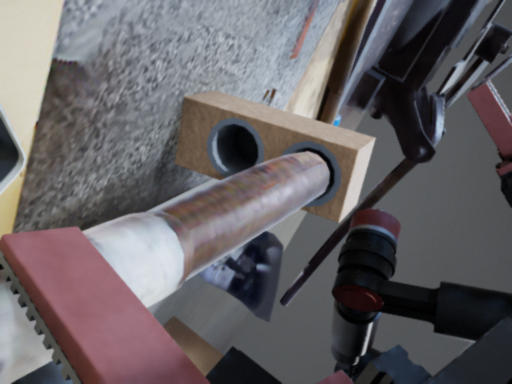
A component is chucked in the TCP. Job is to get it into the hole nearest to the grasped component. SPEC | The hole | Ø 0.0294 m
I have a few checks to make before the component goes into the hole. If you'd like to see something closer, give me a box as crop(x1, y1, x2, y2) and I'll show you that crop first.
crop(170, 70, 350, 250)
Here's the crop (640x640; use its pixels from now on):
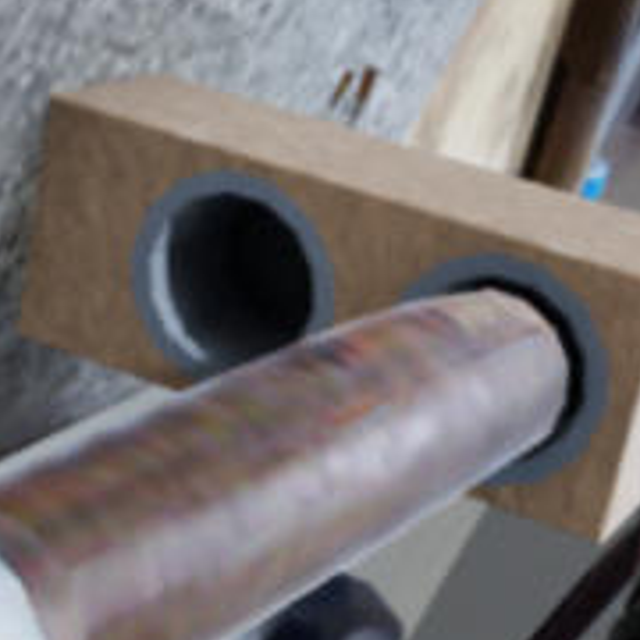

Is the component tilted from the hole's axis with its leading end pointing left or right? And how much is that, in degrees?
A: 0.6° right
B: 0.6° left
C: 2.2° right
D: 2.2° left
C

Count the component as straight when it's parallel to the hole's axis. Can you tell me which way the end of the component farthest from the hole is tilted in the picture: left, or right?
Left

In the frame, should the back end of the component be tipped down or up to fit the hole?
down
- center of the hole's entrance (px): (492, 371)
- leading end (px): (488, 373)
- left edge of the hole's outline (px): (401, 361)
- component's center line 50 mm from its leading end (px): (341, 443)
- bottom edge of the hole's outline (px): (489, 464)
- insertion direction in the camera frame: [0.42, -0.26, 0.87]
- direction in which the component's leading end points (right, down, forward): [0.45, -0.20, 0.87]
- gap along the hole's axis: 2 mm
